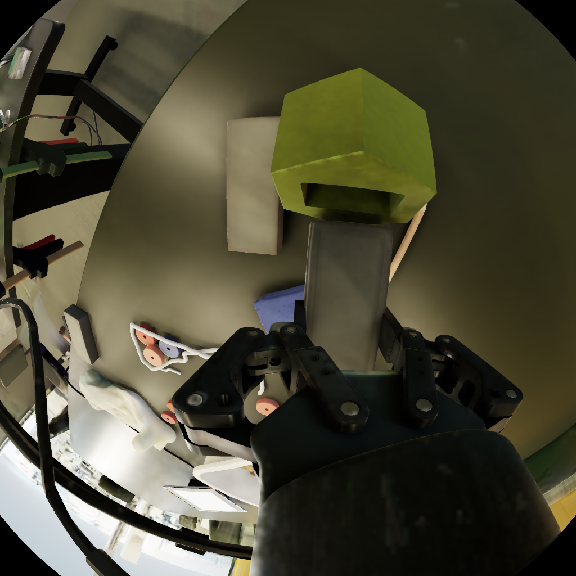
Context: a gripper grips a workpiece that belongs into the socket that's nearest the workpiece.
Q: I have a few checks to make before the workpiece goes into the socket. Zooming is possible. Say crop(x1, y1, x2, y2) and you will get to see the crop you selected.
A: crop(150, 120, 470, 440)
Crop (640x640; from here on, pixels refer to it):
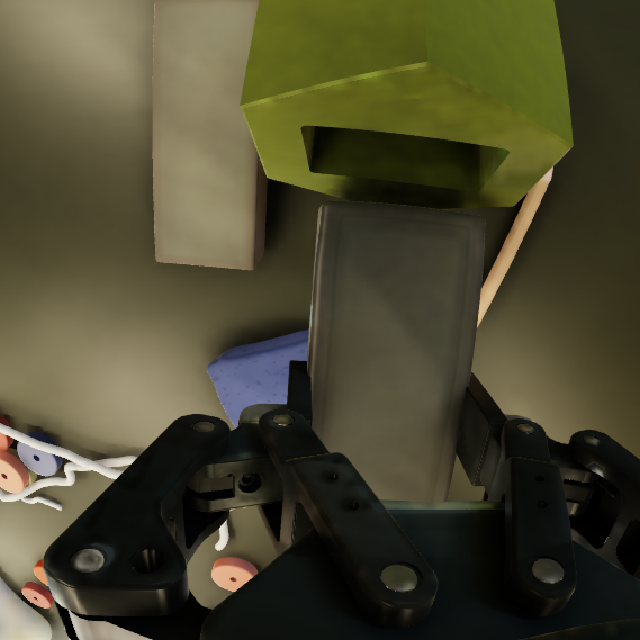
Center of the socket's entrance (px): x=401, y=160
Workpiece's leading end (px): x=398, y=208
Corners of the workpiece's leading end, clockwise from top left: x=323, y=196, x=487, y=214, x=457, y=219, x=319, y=205
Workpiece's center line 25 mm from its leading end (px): x=392, y=285
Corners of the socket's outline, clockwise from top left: x=300, y=124, x=511, y=150, x=479, y=192, x=308, y=173
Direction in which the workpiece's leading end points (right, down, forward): [0.07, -0.98, -0.17]
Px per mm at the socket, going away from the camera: 1.5
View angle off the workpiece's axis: 84°
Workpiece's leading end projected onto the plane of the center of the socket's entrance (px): x=399, y=192
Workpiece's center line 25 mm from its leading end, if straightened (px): x=392, y=284

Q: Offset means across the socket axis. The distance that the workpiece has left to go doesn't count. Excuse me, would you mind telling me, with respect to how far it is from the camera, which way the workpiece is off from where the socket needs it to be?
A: Too far from the camera

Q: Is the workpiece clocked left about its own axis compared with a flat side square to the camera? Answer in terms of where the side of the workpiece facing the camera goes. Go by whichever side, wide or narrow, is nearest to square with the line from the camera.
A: No

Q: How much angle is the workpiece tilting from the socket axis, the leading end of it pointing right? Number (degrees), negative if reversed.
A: 0

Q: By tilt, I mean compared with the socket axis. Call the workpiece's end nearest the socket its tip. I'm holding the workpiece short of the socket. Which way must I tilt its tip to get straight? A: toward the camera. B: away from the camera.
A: B

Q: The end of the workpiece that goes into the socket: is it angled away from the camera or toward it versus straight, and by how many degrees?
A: Toward the camera, 14°

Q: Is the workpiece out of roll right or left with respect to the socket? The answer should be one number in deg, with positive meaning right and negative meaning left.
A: 6
